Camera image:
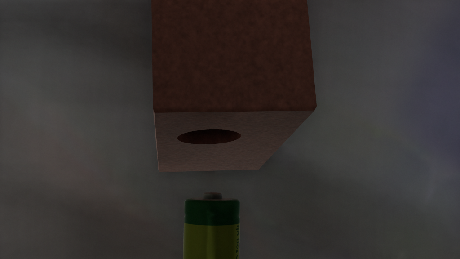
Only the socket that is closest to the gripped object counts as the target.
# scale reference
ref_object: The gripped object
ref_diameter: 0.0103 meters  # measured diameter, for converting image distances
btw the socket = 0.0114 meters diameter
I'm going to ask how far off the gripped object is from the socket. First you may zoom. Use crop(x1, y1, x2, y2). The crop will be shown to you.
crop(130, 79, 310, 259)
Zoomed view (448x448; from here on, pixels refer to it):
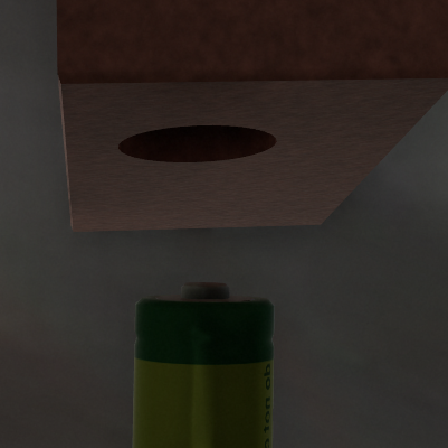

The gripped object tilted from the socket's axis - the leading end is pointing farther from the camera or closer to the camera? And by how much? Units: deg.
Closer, 11 degrees

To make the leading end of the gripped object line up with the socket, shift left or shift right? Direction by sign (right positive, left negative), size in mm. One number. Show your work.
Leading end at (205, 283), socket at (197, 144)
Gap along the axis ≈ 9.4 mm
Pushed straight in, it lands at (200, 159)
Its miss has a component of 2.1 px right
Scale that way ≈ 13.52 px/mm
Offset = 2.1 / 13.52 = 0.2 mm
Answer: -0.2

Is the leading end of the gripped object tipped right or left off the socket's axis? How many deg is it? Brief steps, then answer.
Leading end at (205, 283)
10 mm back along its center line: (202, 420)
If it were straight, that would be at (211, 421)
The difference has a component of 8.0 px left
At about 13.73 px/mm, that's 8.0 / 13.73 = 0.6 mm
Its rear end leans asin(0.6 / 10) = 3° that way, so its leading end points right
Answer: Right, 3 degrees

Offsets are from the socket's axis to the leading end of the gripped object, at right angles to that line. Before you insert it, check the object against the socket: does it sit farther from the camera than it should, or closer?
Farther

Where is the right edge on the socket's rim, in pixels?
(276, 141)

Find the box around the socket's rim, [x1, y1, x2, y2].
[118, 125, 276, 162]

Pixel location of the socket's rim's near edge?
(196, 125)

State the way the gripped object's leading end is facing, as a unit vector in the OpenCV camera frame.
[0.02, -1.00, 0.06]
